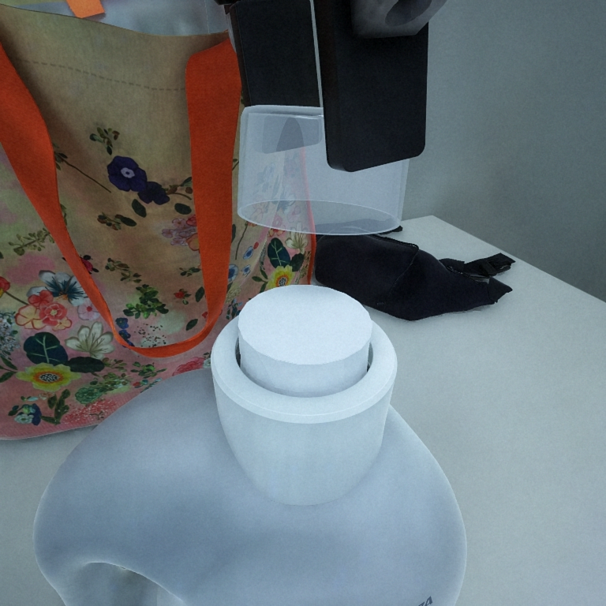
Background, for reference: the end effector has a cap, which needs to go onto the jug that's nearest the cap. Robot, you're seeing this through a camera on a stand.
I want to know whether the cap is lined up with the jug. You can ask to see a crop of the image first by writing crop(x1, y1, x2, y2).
crop(140, 40, 510, 410)
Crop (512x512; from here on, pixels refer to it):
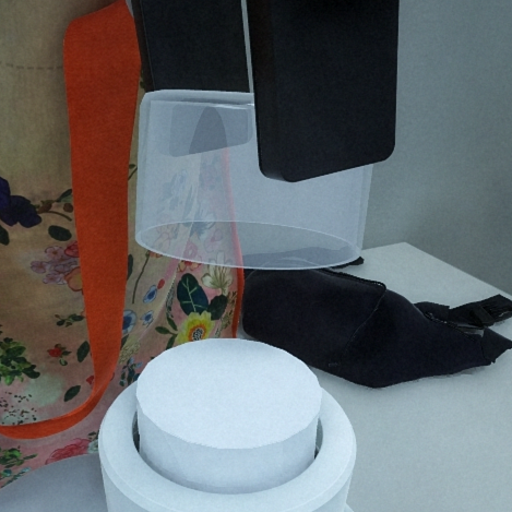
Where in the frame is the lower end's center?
x=247, y=242
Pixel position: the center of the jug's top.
x=229, y=384
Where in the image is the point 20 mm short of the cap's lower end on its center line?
x=256, y=137
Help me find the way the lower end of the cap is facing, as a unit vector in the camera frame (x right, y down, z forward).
[-0.06, 0.91, 0.40]
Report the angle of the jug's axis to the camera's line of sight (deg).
53.6°
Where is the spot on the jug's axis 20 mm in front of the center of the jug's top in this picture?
x=233, y=302
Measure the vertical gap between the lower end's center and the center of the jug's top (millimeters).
28 mm
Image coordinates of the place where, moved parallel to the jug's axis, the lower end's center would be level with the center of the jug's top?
x=240, y=354
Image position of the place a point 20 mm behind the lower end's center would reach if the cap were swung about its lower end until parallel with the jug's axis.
x=254, y=139
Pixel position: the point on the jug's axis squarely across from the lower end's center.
x=235, y=265
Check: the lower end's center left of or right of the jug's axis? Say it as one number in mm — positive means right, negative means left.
2
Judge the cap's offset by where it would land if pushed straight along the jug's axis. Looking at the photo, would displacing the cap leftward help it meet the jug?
Yes
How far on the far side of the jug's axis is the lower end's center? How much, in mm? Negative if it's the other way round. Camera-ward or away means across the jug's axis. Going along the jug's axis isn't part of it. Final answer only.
12
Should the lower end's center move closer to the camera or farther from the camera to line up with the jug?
Closer
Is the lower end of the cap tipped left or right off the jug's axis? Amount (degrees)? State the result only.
Left, 1.0°
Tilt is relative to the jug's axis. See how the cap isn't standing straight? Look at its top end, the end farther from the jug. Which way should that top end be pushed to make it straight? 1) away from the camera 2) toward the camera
2
